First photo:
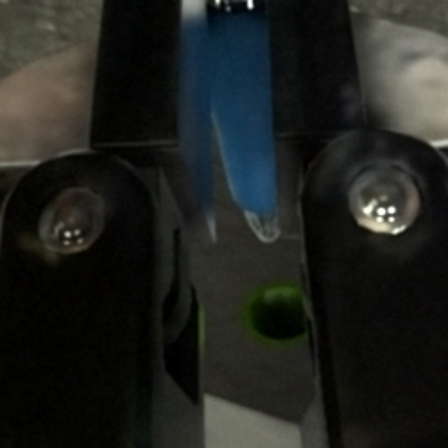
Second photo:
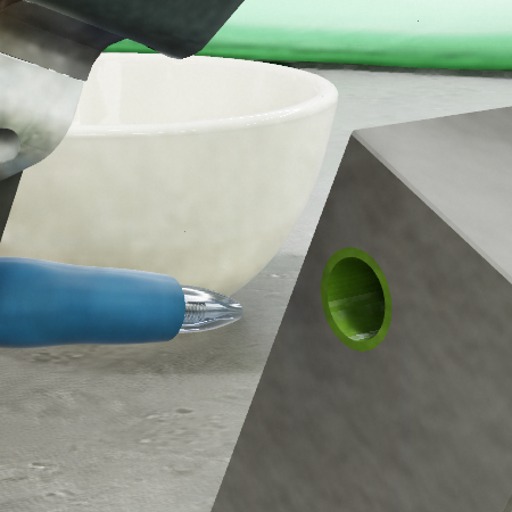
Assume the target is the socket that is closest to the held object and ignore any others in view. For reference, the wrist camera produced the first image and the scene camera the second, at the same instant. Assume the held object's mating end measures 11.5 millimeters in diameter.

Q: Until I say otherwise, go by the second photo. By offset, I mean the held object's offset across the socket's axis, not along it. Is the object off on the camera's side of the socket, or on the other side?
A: the camera's side
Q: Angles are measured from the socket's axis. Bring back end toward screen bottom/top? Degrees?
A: Toward screen bottom, 10.9°
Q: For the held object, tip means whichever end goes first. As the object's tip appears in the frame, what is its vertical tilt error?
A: Tip tilted down
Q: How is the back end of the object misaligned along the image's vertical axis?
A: Tilted up
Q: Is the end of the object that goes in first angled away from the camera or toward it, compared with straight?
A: away
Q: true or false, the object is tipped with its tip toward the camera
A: false
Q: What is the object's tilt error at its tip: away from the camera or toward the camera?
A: The tip is off by 3.4° away from the camera.
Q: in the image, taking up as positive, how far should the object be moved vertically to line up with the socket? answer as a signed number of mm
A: -2 mm
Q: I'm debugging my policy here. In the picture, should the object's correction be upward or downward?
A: Downward
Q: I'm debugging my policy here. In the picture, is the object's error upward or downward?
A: Upward
